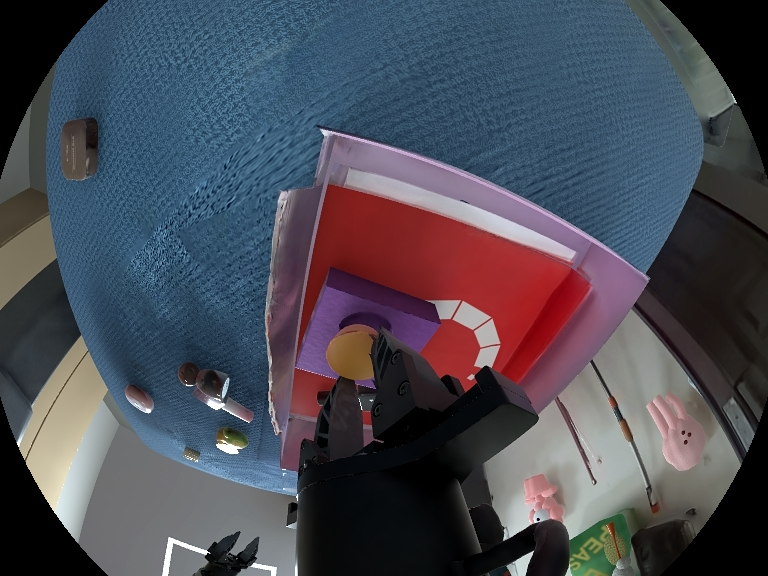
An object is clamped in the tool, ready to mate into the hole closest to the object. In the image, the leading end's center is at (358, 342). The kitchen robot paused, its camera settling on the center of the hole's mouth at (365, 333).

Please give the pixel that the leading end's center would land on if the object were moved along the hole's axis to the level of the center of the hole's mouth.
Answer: (358, 333)
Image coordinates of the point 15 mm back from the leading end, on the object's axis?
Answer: (357, 356)
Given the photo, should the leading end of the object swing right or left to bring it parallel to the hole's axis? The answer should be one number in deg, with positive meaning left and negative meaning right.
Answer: 1
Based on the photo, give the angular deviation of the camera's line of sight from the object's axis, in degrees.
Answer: 36 degrees
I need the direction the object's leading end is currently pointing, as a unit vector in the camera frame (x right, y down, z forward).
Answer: [-0.04, -0.41, 0.91]
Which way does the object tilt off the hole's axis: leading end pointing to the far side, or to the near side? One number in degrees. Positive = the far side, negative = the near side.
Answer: 9
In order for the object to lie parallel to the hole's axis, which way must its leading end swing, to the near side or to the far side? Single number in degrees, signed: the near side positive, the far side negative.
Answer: 9
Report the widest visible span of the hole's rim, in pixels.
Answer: 55 px
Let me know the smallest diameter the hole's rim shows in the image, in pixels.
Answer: 40 px
